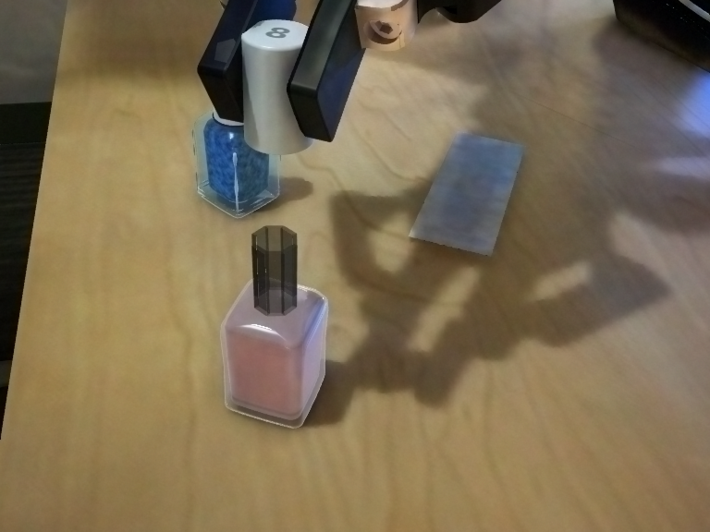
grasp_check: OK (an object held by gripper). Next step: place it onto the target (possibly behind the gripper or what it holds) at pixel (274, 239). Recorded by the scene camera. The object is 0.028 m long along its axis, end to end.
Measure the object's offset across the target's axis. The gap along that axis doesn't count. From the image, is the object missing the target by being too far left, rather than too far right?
No
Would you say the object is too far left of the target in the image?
No
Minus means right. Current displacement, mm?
-1.6 mm
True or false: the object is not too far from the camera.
False
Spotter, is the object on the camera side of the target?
No
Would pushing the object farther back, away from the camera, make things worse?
Yes
